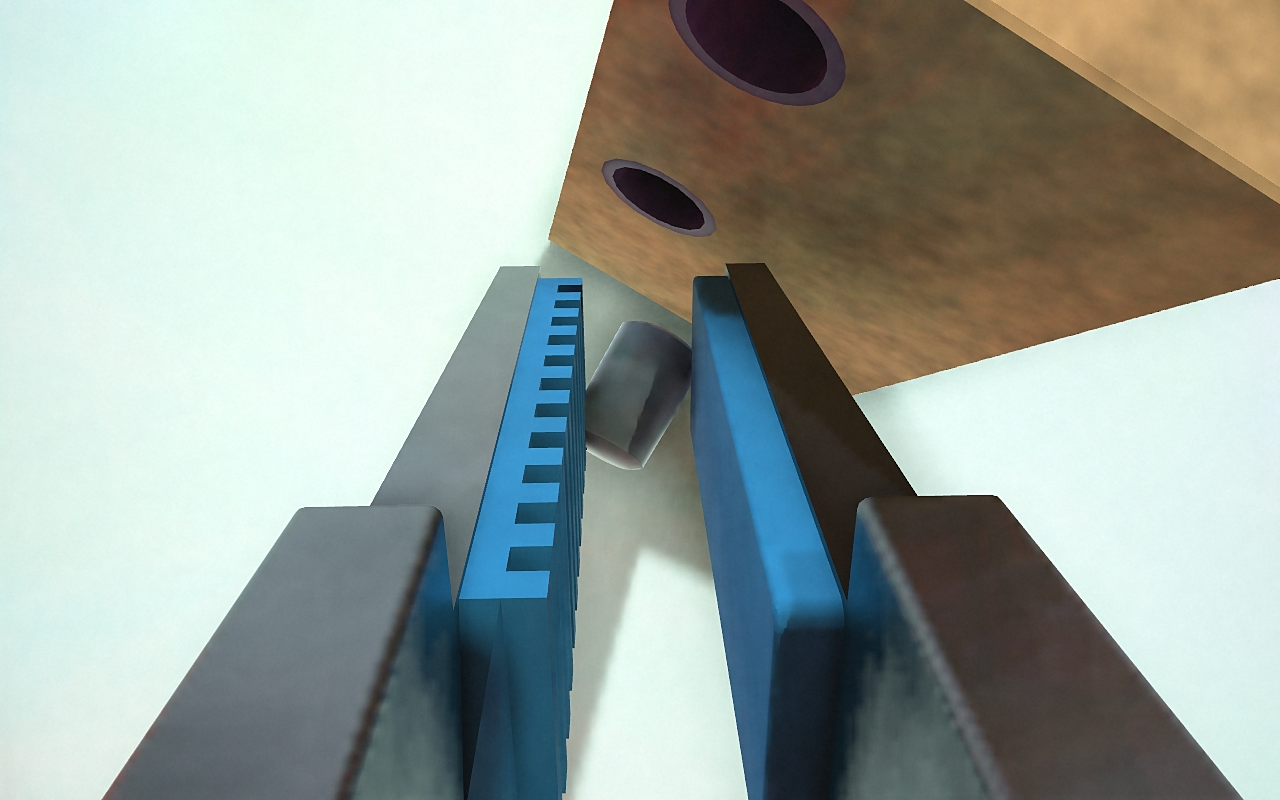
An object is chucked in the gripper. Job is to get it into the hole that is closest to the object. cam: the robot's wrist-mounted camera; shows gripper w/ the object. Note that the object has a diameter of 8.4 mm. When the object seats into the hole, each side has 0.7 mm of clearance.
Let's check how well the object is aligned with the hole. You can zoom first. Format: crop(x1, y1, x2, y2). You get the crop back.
crop(450, 100, 930, 580)
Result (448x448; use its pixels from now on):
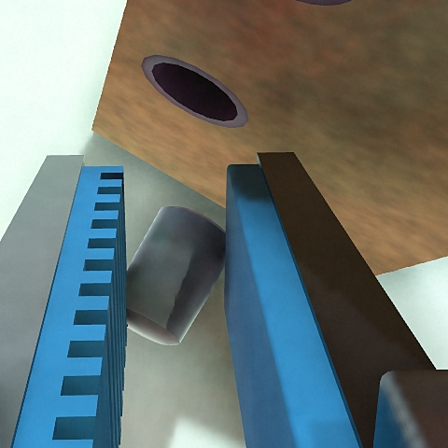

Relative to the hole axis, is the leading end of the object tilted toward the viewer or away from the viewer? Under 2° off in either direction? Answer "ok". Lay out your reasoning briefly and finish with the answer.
If it were straight, the object would be seen about 76° from end-on
It's seen about 72° from end-on
Its rear end leans 76 - 72 = 4° toward the viewer, so its leading end points away from the viewer
=> away

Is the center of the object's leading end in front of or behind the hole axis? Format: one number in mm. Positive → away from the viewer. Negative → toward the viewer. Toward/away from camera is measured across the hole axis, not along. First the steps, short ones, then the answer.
Leading end at (198, 224), hole at (194, 92)
Gap along the axis ≈ 11.2 mm
Pushed straight in, it lands at (249, 133)
Its miss has a component of 7.6 px away from the viewer
Scale that way ≈ 3.51 px/mm
Offset = 7.6 / 3.51 = 2.2 mm
=> 2.2

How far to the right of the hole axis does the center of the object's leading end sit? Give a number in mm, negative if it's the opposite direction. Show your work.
Leading end at (198, 224), hole at (194, 92)
Gap along the axis ≈ 11.2 mm
Pushed straight in, it lands at (249, 133)
Its miss has a component of 67.6 px to the right
Scale that way ≈ 9.75 px/mm
Offset = 67.6 / 9.75 = 6.9 mm
=> 6.9
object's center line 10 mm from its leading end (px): (153, 309)
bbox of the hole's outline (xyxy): [152, 63, 237, 120]
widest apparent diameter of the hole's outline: 97 px
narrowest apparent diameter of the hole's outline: 35 px
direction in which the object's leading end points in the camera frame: [0.46, -0.85, 0.24]
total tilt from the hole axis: 4°
